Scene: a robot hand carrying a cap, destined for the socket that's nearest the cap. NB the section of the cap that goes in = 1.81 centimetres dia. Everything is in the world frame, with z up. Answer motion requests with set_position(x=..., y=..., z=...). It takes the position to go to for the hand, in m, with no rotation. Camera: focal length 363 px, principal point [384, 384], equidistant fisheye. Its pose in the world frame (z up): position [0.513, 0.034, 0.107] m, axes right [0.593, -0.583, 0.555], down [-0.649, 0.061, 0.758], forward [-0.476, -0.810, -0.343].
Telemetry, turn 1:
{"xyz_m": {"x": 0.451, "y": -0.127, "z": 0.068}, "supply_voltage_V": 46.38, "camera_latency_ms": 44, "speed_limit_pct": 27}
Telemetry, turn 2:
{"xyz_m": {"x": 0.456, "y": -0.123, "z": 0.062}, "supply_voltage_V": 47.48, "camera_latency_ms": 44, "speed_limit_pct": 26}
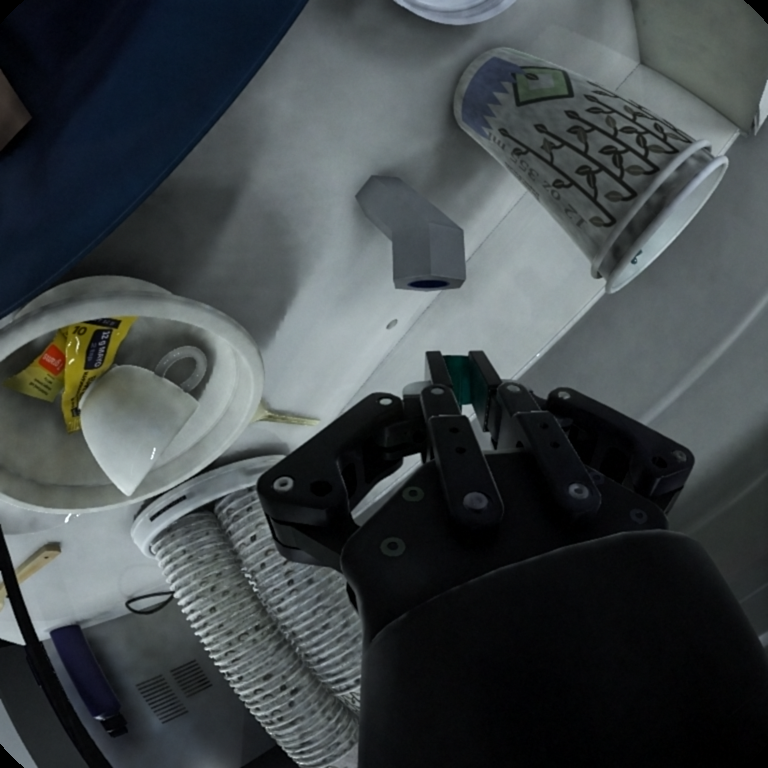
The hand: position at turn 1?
{"x": 0.451, "y": -0.127, "z": 0.068}

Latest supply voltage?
47.48 V
